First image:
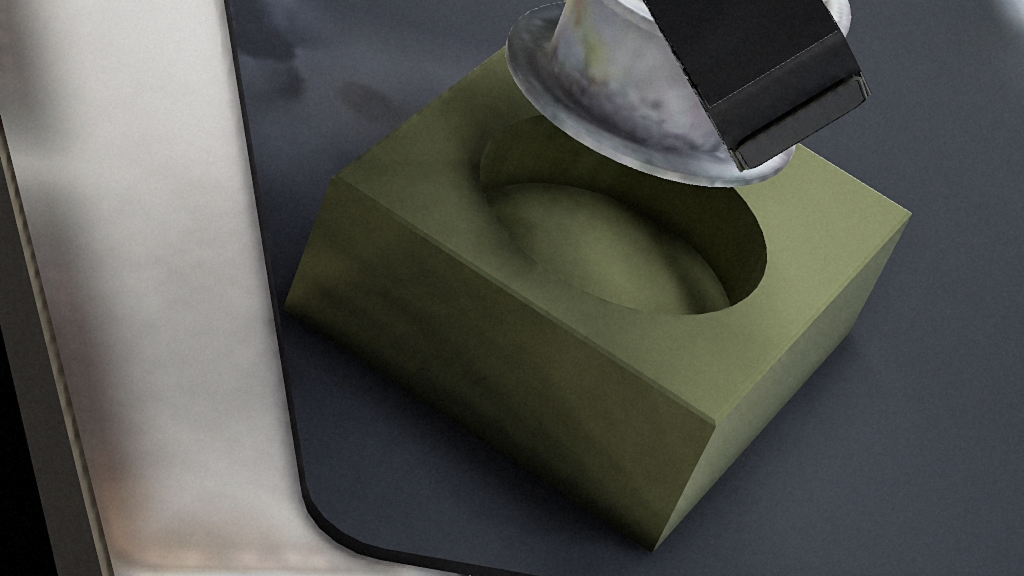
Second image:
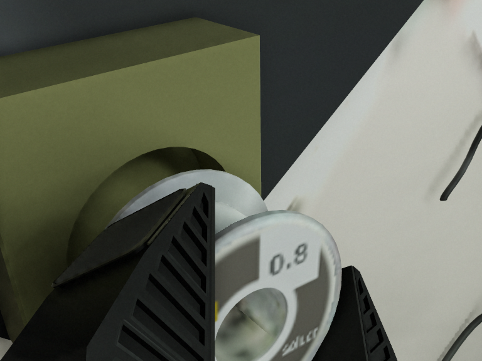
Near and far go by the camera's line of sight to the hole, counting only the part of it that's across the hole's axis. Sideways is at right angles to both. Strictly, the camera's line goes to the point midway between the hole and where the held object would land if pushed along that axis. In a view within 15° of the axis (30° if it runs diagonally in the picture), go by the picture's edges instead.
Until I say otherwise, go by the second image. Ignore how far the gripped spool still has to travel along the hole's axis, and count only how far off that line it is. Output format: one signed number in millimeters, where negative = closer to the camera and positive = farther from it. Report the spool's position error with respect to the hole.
-6.0
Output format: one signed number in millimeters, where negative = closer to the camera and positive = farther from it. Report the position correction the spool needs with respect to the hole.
6.0
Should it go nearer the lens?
No
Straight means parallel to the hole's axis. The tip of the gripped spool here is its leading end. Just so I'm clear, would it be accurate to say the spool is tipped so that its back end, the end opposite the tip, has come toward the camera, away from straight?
Yes
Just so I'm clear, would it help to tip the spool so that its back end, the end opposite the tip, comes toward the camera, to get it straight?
No
